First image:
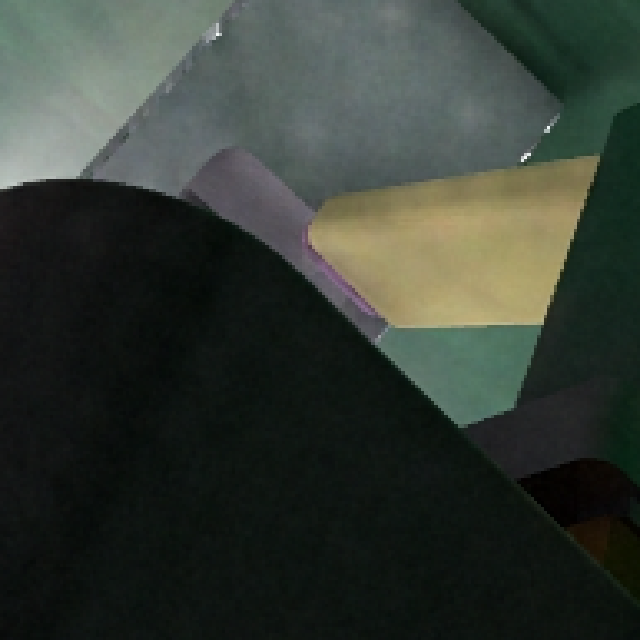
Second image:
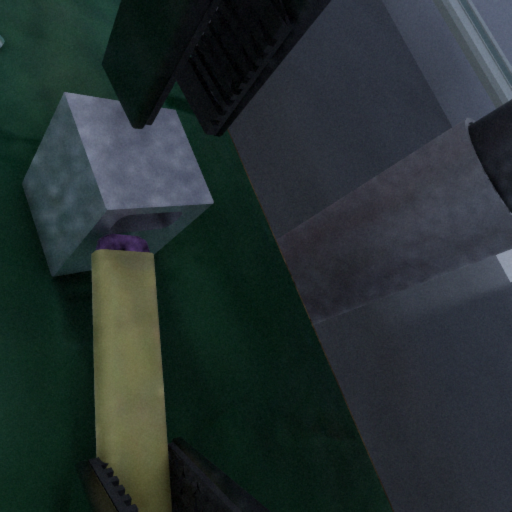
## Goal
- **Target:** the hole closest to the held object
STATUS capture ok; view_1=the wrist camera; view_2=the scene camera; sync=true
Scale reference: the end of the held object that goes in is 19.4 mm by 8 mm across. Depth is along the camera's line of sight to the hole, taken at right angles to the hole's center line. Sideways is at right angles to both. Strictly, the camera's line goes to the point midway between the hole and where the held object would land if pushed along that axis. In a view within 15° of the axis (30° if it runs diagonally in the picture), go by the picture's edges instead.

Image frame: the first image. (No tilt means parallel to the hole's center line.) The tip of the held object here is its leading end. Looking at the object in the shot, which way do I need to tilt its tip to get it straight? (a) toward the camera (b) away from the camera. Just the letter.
b
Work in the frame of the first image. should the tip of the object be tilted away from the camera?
yes
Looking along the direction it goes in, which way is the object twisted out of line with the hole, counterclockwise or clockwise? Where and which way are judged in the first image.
It's twisted 3° counterclockwise out of line.
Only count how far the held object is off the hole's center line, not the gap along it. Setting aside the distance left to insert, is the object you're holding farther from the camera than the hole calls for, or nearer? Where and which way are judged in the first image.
Farther
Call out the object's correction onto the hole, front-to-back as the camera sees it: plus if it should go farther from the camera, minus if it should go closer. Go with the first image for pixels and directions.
-6.7 mm
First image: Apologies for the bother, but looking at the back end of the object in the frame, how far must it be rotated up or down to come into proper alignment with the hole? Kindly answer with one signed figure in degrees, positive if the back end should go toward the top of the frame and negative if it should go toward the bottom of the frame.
+9°
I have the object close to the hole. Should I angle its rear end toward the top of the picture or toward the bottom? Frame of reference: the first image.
Top
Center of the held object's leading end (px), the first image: (342, 265)
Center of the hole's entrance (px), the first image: (269, 239)
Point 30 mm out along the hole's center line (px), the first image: (344, 204)
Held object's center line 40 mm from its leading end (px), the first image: (545, 246)
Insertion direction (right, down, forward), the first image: [-0.32, 0.08, 0.95]
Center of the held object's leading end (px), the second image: (122, 237)
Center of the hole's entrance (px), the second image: (147, 222)
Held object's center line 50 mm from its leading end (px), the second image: (130, 396)
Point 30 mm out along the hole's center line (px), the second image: (177, 303)
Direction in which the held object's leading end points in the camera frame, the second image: [-0.13, -0.96, 0.26]
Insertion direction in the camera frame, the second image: [-0.39, -0.91, 0.18]
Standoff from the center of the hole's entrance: 3.0 mm
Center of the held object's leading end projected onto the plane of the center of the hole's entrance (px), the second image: (119, 228)
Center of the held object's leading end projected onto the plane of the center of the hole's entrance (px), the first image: (335, 267)
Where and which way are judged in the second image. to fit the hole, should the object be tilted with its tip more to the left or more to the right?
left
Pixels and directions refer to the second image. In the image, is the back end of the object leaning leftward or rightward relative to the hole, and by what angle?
Leftward, 15°
